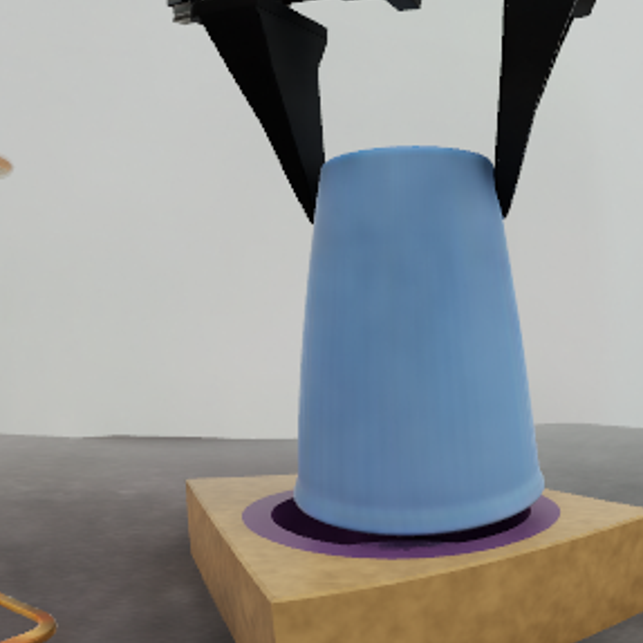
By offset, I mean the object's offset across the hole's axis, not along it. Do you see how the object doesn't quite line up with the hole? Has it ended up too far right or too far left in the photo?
It's ended up too far right.

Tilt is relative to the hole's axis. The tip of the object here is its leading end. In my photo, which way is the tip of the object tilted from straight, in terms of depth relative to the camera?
Away from the camera

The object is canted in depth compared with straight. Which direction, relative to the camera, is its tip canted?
Away from the camera

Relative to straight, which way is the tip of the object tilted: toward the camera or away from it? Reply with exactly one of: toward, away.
away

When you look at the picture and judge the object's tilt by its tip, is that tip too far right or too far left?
The tip is too far right.
